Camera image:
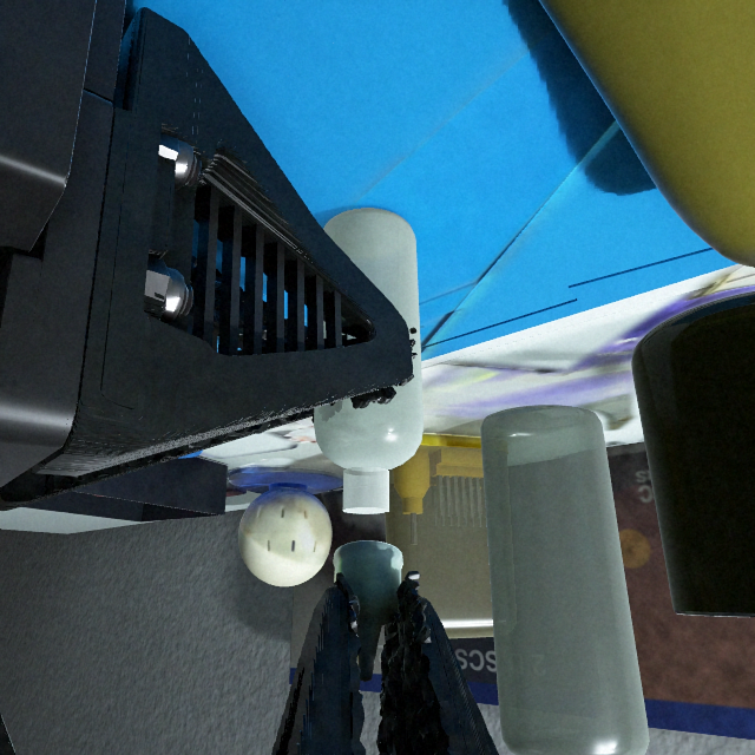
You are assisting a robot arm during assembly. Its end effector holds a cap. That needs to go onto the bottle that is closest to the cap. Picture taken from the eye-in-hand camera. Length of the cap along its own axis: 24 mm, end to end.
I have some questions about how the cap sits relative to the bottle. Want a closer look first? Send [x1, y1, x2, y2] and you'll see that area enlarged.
[220, 450, 520, 750]
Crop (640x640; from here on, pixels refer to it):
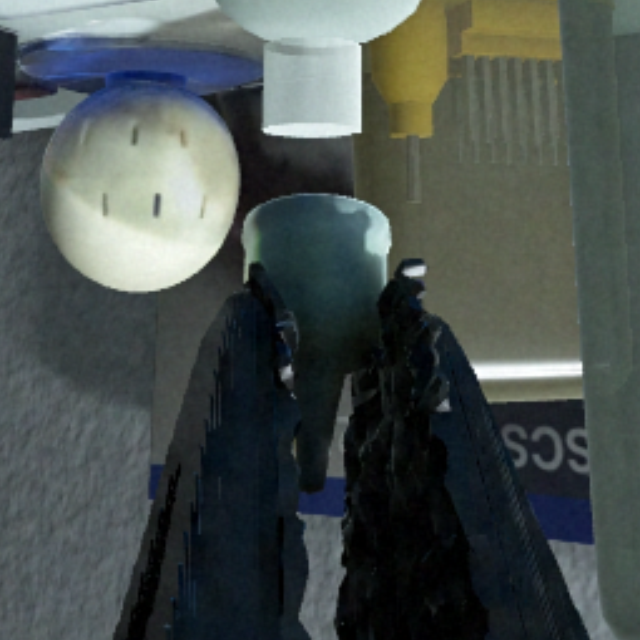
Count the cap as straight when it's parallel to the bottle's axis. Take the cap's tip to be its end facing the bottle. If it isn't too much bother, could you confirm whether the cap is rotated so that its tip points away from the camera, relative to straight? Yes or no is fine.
Yes
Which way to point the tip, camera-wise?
Toward the camera.
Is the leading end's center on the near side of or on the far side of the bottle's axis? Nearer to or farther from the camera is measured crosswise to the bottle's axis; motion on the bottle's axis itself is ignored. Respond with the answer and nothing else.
Near side
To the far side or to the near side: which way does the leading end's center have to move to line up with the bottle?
Far side
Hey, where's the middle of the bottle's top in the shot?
[311, 130]
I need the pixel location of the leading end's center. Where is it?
[316, 228]
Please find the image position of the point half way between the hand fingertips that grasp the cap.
[321, 309]
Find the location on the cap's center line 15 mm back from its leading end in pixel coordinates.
[313, 383]
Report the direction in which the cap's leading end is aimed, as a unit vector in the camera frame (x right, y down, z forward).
[0.01, -0.73, 0.68]
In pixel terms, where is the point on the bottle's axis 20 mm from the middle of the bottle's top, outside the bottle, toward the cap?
[311, 328]
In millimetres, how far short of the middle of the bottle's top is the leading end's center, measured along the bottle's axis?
10.6 mm
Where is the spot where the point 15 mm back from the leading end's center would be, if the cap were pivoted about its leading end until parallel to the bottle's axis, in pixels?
[316, 392]
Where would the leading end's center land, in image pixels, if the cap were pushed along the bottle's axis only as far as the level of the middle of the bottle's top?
[316, 121]
